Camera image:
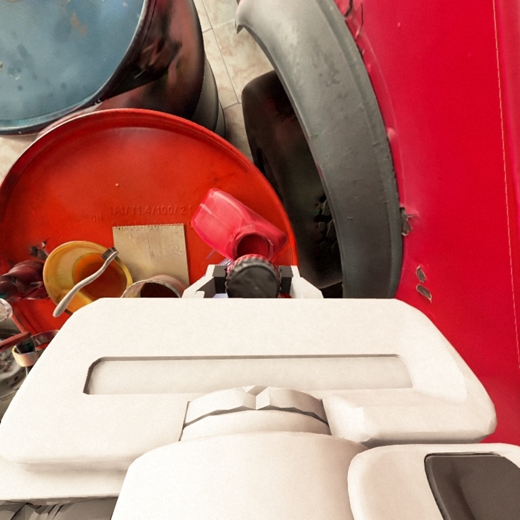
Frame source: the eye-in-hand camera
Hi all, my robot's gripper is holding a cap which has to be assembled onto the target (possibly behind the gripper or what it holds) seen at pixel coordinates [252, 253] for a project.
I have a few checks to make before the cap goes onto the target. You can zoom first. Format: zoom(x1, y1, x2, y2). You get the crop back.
zoom(180, 200, 320, 340)
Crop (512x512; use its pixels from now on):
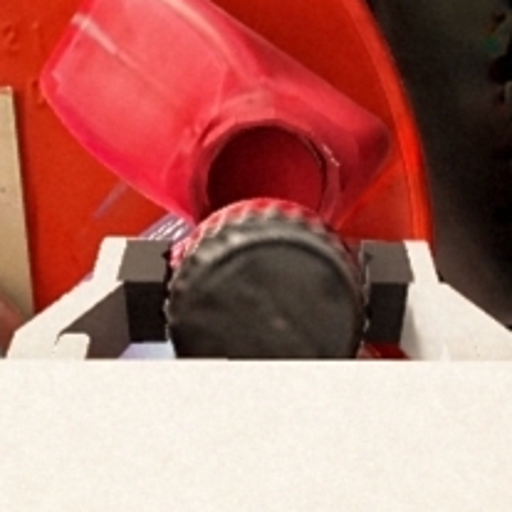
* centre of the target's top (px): [265, 195]
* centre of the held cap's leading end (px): [266, 292]
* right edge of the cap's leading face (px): [359, 287]
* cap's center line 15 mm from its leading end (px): [266, 306]
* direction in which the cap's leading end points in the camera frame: [-0.04, -0.12, 0.99]
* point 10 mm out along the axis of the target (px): [265, 204]
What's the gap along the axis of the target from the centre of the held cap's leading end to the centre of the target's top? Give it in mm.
Can't tell exactly when looking along the axis: probably 0 to 19 mm. A look from the side would help.
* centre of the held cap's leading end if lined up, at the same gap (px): [265, 209]
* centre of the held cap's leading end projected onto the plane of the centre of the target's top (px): [265, 272]
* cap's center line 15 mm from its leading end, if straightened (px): [267, 315]
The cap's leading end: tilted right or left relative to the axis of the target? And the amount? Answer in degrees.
0 deg
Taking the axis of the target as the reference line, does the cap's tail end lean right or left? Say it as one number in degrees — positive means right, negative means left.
0
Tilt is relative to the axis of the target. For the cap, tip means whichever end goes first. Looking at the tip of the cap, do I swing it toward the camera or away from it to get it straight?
Toward
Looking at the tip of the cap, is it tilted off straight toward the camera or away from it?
Away
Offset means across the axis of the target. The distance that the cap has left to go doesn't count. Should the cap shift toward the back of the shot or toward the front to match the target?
Toward the front
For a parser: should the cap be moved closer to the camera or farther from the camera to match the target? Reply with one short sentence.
It should be moved closer to the camera.
